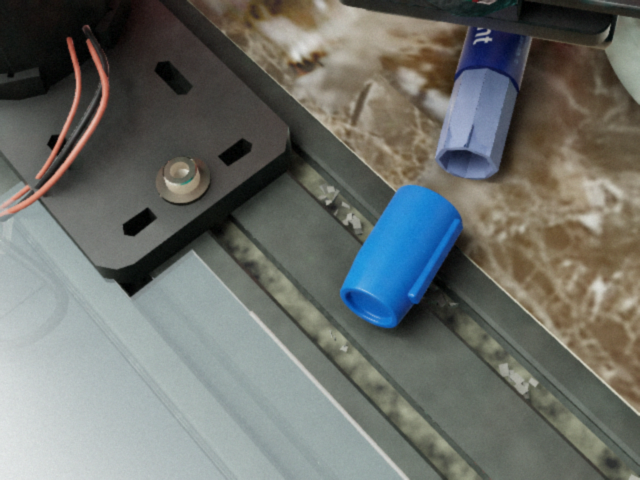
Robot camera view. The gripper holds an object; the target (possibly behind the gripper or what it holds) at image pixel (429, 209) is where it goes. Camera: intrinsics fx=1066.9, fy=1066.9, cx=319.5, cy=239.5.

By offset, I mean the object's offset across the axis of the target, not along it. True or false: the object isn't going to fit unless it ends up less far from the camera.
True
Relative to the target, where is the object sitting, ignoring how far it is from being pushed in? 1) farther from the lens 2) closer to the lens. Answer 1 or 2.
1
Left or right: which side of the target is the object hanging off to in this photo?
right
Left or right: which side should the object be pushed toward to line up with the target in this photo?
left
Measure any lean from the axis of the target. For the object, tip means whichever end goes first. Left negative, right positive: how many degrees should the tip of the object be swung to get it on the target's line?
-14°
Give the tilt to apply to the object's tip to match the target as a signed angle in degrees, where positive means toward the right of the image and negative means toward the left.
-14°
